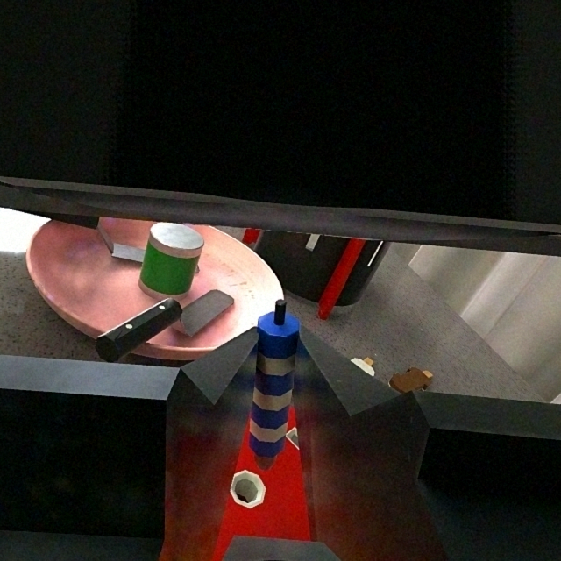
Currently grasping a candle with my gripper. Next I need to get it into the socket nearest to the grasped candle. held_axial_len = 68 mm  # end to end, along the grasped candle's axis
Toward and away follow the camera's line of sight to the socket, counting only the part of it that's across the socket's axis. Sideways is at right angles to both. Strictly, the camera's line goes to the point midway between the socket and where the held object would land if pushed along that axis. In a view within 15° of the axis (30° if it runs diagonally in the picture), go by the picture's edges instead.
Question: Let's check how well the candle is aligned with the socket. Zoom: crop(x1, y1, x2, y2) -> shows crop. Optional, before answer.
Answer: crop(200, 370, 360, 530)
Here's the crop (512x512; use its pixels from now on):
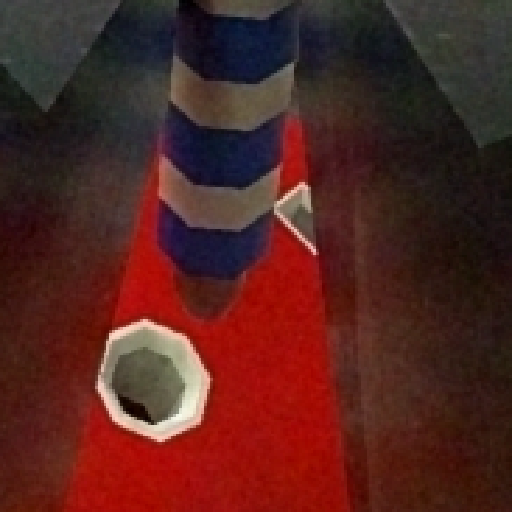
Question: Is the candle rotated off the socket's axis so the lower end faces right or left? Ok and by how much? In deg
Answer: 14.9 deg right
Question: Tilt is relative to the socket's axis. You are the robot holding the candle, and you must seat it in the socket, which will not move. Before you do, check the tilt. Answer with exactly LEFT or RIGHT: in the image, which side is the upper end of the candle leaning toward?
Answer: LEFT
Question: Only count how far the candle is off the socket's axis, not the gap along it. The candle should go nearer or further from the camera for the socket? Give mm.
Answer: Further, 2.5 mm.
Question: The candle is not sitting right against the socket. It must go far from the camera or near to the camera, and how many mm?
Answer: Far from the camera, by 2.5 mm.
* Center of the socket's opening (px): (152, 378)
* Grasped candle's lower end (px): (206, 299)
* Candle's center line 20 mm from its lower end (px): (219, 174)
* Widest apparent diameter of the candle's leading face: 58 px
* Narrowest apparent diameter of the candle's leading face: 52 px
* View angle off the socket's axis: 35.7 deg
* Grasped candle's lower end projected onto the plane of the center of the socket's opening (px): (150, 399)
